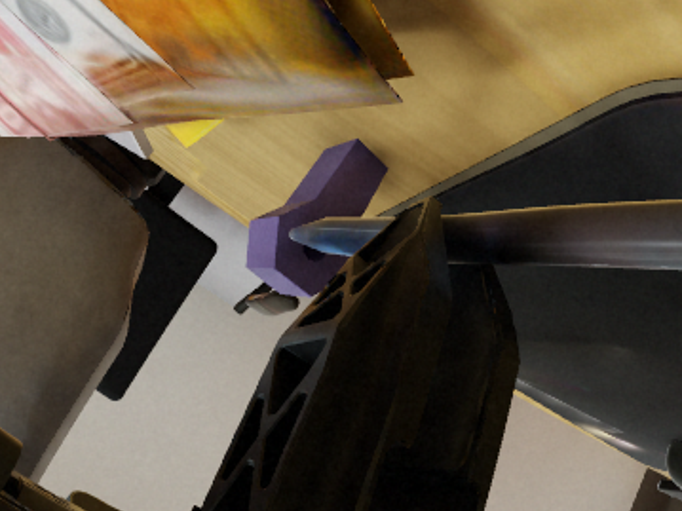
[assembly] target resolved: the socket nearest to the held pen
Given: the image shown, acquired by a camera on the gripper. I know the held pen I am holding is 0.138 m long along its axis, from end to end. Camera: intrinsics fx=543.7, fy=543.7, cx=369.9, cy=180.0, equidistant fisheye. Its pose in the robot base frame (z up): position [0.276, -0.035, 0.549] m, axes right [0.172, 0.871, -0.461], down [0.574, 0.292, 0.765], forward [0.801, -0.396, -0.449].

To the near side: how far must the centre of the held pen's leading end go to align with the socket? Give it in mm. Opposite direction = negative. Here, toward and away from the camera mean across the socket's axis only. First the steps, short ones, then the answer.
Leading end at x=294, y=234, socket at x=315, y=247
Gap along the axis ≈ 1.6 mm
Pushed straight in, it lands at x=292, y=234
Its miss has a component of 21.8 px to the near side
Scale that way ≈ 2.77 px/mm
Offset = 21.8 / 2.77 = 7.9 mm
So: -7.9

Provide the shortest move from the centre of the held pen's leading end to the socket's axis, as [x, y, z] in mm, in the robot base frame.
[7.0, 5.5, -1.5]

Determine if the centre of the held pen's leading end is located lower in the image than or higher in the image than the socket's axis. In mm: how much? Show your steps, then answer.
Leading end at x=294, y=234, socket at x=315, y=247
Gap along the axis ≈ 1.6 mm
Pushed straight in, it lands at x=292, y=234
Its miss has a component of 14.1 px toward the top of the picture
Scale that way ≈ 3.15 px/mm
Offset = 14.1 / 3.15 = 4.5 mm
So: 4.5 mm higher

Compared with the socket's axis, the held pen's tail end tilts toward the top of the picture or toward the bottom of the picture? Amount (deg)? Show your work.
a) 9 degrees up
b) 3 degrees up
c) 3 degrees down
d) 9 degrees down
Leading end at x=294, y=234
50 mm back along its center line: x=388, y=235
If it were straight, that would be at x=393, y=225
The difference has a component of 10.0 px toward the bottom of the picture
At about 4.28 px/mm, that's 10.0 / 4.28 = 2.3 mm
Its tail end leans asin(2.3 / 50) = 3° that way, so its leading end points toward the top of the picture
So: c

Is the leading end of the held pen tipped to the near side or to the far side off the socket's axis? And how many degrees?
2 degrees to the far side

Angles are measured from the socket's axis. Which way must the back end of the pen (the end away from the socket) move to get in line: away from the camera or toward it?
Away from the camera

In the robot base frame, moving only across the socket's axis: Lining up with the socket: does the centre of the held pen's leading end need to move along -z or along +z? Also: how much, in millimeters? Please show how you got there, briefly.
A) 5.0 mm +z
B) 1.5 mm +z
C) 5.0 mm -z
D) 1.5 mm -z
Move toward the bottom of the picture ≈ 4.5 mm, along [0.50, 0.39, 0.77]
Move to the far side ≈ 7.9 mm, along [0.61, 0.48, -0.63]
z: 4.5 × 0.77 + 7.9 × -0.63 = -1.5 mm
So: D

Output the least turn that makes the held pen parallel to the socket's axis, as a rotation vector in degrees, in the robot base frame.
[-3, -2, 0]
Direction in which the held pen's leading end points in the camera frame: [-0.55, 0.08, 0.83]
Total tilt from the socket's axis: 3 degrees
